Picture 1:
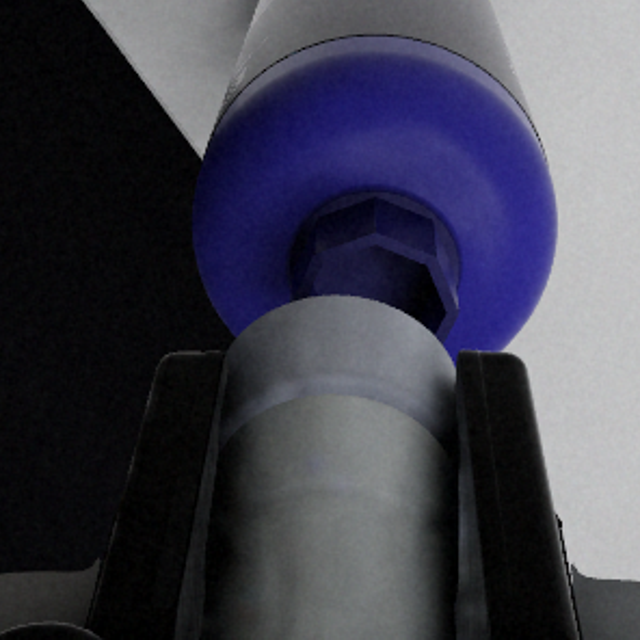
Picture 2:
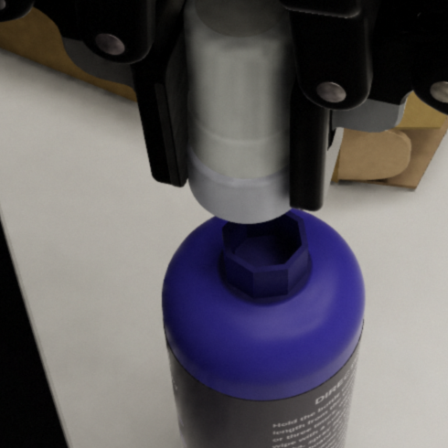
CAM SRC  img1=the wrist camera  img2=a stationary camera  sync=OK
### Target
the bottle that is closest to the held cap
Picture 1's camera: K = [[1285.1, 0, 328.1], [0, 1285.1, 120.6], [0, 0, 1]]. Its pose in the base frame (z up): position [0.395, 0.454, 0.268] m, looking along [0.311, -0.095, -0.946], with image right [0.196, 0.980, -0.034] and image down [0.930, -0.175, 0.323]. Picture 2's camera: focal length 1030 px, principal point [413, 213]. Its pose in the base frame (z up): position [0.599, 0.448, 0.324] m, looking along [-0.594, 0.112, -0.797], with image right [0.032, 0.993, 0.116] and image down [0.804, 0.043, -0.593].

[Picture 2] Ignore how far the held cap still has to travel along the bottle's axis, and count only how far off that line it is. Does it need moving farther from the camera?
No.
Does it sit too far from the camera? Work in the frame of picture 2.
Yes.
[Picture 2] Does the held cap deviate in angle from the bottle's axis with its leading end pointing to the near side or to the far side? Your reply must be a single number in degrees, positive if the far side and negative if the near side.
5
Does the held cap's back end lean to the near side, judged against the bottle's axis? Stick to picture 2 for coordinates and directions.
Yes
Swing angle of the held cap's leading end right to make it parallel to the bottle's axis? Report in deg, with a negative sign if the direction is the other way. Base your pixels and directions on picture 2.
-1
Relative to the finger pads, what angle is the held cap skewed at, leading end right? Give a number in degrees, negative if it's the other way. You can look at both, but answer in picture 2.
0
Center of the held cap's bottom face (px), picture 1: [337, 398]
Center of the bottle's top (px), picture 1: [373, 309]
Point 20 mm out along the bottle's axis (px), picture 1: [373, 400]
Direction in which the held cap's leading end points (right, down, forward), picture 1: [0.03, -0.40, 0.92]
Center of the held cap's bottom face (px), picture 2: [248, 174]
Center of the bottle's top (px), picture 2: [265, 236]
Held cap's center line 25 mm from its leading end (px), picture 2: [245, 100]
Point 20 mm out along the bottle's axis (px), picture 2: [265, 181]
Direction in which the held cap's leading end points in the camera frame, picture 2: [-0.11, 0.53, 0.84]
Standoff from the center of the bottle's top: 20.6 mm
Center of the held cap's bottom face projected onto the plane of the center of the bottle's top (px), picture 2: [249, 231]
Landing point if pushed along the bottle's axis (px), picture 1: [342, 305]
